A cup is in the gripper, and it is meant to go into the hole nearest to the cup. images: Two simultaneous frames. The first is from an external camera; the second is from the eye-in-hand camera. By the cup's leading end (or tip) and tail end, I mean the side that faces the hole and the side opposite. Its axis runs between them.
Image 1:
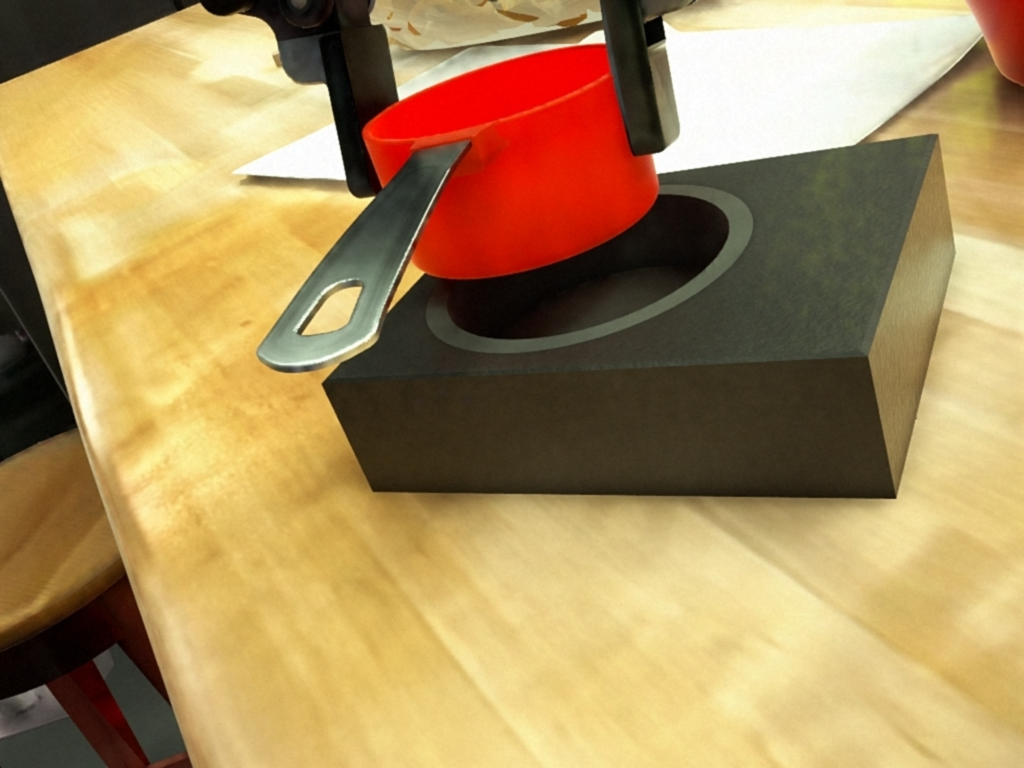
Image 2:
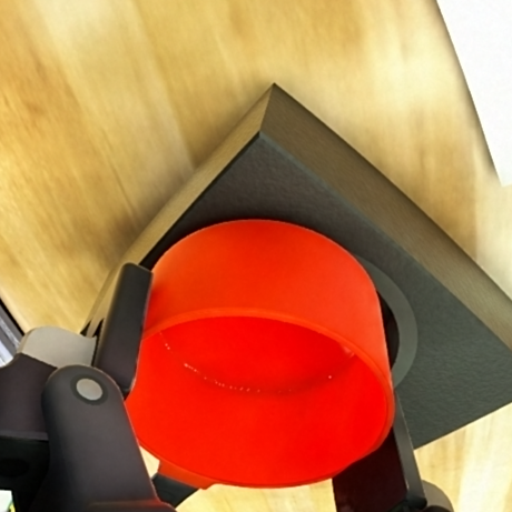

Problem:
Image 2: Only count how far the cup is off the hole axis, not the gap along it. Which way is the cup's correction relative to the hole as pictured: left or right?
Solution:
Right
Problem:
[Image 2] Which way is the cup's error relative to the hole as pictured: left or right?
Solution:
Left
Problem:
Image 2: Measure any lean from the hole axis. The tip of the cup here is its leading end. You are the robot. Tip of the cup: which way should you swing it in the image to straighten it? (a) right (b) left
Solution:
a
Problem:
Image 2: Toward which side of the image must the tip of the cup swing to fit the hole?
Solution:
Right
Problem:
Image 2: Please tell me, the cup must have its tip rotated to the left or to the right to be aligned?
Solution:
To the right.
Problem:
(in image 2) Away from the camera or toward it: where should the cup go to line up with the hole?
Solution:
Away from it
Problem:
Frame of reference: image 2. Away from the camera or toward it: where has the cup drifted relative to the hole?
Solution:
Toward it
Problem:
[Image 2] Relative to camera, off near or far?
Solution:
Near
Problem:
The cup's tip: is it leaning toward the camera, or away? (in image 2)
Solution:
away
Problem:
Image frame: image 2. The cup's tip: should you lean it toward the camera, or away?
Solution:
toward
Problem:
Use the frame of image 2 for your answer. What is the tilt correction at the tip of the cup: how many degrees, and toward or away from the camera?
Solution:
2° toward the camera
